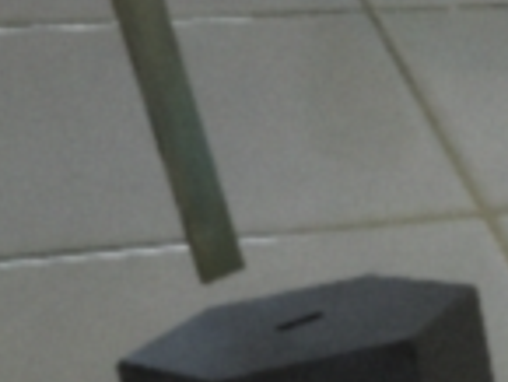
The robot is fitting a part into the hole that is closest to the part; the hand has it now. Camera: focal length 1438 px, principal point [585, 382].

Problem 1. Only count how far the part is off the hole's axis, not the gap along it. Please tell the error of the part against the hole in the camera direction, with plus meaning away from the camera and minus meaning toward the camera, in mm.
+5.5 mm
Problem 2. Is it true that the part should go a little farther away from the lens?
No
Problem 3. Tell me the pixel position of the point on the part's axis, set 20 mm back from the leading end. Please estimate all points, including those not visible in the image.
[163, 79]
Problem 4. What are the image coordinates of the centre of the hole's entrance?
[300, 321]
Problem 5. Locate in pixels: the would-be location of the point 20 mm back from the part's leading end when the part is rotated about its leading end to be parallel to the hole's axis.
[176, 75]
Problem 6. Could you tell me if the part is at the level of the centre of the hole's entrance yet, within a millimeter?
No
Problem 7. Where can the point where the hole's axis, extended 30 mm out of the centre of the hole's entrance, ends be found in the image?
[231, 13]
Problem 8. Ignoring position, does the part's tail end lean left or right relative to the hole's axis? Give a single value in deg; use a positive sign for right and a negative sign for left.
-4
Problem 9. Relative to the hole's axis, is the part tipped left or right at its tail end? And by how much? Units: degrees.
Left, 4 deg
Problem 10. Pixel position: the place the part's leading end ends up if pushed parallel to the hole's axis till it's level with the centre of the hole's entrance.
[234, 322]
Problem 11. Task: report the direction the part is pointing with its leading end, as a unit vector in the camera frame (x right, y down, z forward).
[0.19, 0.91, 0.38]
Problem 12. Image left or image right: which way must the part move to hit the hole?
Image right
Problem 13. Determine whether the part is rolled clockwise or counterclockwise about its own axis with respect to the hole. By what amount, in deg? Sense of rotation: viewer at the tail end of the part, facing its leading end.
Hard to tell from this view: somewhere between 11 deg clockwise and 22 deg counterclockwise. I'd look again from closer, or from another side.
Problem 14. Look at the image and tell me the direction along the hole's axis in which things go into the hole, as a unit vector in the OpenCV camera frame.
[0.15, 0.94, 0.30]
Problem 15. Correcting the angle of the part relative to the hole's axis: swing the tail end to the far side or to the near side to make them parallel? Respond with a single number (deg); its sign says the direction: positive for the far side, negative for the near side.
4
